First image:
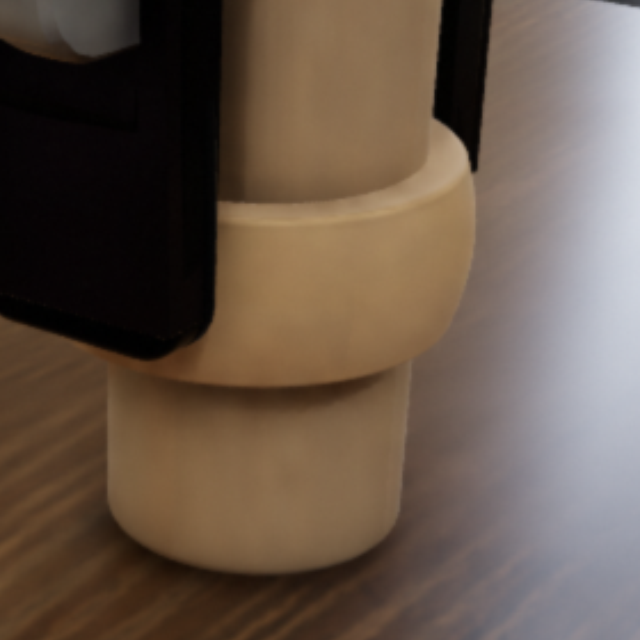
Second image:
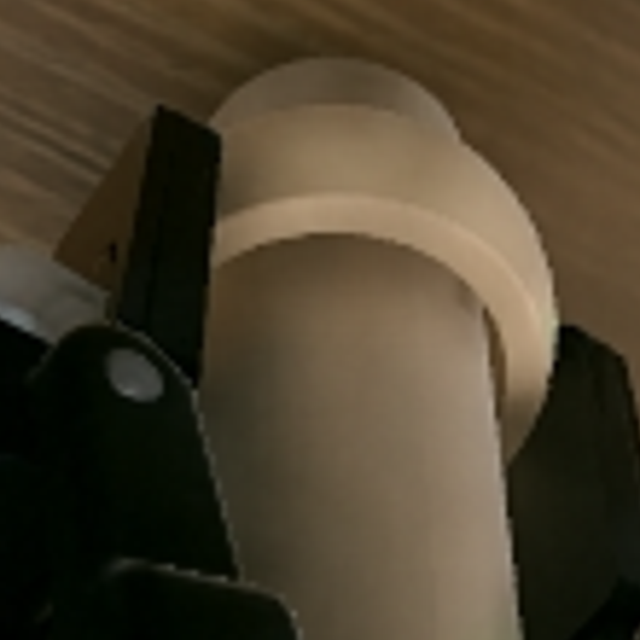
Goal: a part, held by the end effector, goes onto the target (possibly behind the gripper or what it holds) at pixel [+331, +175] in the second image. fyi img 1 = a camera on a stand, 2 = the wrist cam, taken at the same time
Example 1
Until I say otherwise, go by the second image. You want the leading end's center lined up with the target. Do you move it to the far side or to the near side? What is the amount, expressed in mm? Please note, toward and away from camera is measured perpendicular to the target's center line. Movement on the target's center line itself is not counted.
1.9 mm to the far side
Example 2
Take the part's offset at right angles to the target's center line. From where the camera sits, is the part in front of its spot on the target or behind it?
in front
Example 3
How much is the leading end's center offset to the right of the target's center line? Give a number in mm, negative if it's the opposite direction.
0.0
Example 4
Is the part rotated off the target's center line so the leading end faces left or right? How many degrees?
0°
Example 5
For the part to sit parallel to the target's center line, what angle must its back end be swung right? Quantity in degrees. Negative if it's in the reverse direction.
0
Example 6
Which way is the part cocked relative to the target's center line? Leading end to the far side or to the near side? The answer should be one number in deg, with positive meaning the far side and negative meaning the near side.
-1
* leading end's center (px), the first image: [243, 298]
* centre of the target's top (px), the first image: [254, 496]
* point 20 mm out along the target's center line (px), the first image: [262, 313]
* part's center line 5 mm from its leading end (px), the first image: [245, 249]
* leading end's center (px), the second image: [332, 275]
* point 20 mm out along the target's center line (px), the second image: [332, 282]
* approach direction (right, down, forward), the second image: [-0.06, -0.49, 0.87]
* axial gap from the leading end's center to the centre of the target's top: 21.5 mm
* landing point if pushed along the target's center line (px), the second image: [332, 160]
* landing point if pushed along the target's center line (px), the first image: [235, 495]
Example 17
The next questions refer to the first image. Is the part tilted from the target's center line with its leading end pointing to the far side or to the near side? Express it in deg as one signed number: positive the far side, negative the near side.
0
